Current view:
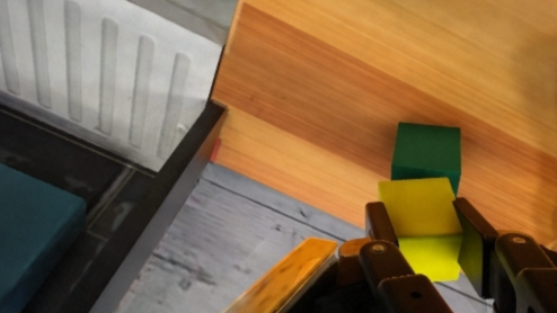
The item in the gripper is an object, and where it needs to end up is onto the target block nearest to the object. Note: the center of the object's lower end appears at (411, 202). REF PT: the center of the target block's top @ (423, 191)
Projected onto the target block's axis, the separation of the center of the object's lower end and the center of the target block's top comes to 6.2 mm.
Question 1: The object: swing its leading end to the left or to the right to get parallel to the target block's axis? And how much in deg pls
Right, 15 deg
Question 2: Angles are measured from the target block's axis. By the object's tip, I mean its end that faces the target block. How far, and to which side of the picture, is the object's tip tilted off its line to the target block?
15° to the left
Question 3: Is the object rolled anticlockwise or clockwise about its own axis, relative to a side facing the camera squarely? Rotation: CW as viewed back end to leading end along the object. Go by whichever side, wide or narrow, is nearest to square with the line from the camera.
Clockwise
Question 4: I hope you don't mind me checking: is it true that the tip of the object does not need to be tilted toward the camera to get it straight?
No
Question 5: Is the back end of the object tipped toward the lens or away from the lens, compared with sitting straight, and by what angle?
Toward the lens, 4°
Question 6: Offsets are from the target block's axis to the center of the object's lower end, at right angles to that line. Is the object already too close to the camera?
No
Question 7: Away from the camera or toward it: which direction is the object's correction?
Toward the camera.
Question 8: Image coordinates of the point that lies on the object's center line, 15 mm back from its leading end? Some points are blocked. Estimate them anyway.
(417, 230)
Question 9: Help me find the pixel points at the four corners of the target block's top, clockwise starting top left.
(390, 164), (461, 172), (453, 216), (389, 208)
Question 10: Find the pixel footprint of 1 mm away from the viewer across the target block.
1.5
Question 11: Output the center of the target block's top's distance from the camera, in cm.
18.8 cm
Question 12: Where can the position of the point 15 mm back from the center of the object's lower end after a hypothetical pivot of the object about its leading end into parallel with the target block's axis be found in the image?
(408, 231)
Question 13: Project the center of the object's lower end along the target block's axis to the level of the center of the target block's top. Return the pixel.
(412, 192)
